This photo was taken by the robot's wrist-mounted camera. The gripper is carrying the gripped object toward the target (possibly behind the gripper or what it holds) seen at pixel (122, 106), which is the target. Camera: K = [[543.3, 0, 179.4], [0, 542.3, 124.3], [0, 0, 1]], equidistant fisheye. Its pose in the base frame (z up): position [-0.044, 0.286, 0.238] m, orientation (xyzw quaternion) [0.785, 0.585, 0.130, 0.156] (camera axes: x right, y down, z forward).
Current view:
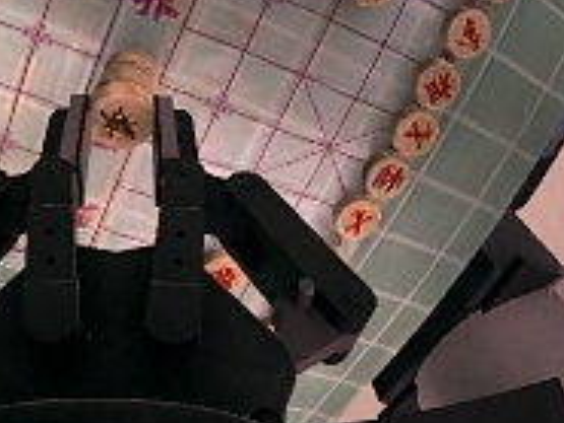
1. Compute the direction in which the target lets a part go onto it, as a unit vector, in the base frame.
[0.00, 0.00, -1.00]

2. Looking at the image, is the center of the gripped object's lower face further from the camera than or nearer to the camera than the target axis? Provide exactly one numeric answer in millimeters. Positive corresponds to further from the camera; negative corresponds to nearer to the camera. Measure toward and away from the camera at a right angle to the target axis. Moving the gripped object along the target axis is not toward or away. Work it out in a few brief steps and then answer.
Leading end at [121, 108], target at [122, 106]
Gap along the axis ≈ 6.2 mm
Pushed straight on, it lands at [123, 102]
Its miss has a component of 3.9 px nearer to the camera
Scale that way ≈ 2.4 px/mm
Offset = 3.9 / 2.4 = 1.6 mm
Answer: -1.6

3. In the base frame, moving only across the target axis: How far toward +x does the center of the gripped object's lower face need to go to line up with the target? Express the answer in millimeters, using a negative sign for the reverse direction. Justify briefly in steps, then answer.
Move to the right ≈ 0.0 mm, along [0.49, 0.87, 0.00]
Move further from the camera ≈ 1.6 mm, along [0.87, -0.49, 0.00]
x: 0.0 × 0.49 + 1.6 × 0.87 = 1.4 mm
Answer: 1.4

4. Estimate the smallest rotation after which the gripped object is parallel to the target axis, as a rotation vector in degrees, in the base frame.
[-2, -14, 0]

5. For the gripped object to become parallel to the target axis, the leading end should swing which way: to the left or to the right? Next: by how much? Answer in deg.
Unclear from this view: somewhere between 3° left and 25° right. A closer look or another angle would help.
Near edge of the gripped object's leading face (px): [128, 80]
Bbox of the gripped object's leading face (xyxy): [88, 80, 155, 134]
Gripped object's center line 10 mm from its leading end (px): [121, 124]
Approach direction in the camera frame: [-0.02, -0.40, 0.92]
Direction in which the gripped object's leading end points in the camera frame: [-0.06, -0.60, 0.80]
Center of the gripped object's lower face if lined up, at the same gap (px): [121, 112]
